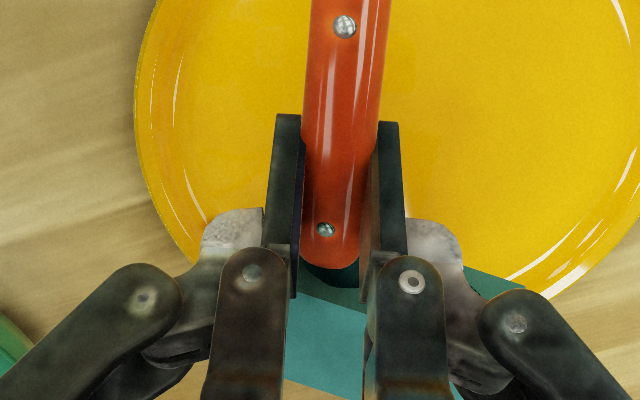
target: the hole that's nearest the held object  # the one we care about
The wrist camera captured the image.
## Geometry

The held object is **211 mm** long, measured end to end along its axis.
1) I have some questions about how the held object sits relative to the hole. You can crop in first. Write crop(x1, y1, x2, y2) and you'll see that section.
crop(170, 50, 450, 330)
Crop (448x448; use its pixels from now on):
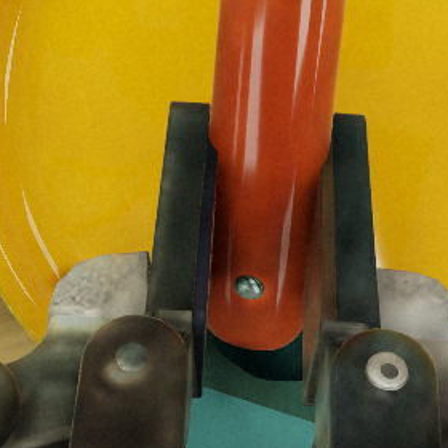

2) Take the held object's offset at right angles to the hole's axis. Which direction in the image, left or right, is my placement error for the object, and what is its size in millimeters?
Left, 3 mm

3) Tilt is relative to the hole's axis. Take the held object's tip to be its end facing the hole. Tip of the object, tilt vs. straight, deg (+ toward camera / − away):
4°

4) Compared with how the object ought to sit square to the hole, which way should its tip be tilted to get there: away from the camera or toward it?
Away from the camera

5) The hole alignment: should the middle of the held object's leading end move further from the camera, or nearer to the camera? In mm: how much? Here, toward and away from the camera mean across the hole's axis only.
1 mm further

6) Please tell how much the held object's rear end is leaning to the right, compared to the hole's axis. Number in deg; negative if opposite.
-12

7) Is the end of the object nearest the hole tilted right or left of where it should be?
right

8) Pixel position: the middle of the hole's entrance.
(267, 341)

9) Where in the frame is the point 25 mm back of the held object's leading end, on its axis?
(261, 218)

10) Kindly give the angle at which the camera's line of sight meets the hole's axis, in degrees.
39

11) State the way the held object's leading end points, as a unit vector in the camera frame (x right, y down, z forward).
[-0.05, 0.77, 0.63]

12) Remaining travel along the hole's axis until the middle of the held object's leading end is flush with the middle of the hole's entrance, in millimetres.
0 mm

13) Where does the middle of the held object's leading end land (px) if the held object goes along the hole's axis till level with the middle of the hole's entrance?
(250, 339)
